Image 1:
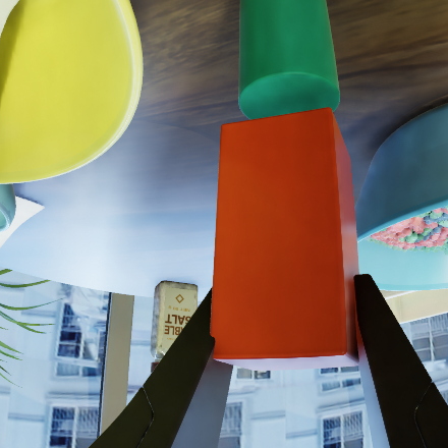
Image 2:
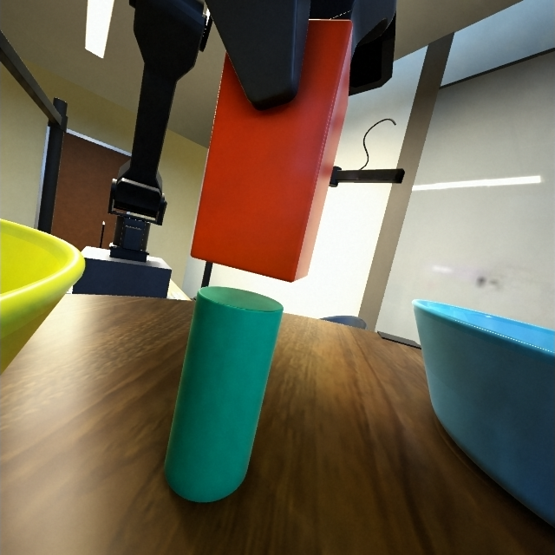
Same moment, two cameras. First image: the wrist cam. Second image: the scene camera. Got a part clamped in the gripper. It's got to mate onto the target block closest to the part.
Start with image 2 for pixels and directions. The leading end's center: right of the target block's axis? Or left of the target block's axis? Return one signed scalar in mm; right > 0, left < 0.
2.4
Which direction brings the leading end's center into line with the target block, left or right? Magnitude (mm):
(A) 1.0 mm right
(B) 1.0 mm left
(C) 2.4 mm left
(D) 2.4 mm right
C
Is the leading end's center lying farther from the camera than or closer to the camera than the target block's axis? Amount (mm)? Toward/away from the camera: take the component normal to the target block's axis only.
2.1 mm closer
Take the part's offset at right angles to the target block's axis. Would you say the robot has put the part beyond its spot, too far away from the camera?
No
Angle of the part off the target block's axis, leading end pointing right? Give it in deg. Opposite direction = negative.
0
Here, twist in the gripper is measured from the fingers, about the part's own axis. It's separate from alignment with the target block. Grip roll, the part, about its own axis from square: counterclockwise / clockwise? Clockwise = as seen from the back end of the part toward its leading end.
Counterclockwise
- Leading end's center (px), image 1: [289, 141]
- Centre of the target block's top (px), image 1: [289, 103]
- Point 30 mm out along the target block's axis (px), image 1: [293, 203]
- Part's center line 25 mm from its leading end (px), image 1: [291, 227]
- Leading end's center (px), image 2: [256, 268]
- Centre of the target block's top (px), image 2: [242, 297]
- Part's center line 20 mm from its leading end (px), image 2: [270, 204]
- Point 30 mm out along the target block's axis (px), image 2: [262, 205]
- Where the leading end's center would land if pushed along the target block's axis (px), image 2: [249, 300]
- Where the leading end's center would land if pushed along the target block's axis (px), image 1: [288, 110]
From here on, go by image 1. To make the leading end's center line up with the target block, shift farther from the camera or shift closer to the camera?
Closer
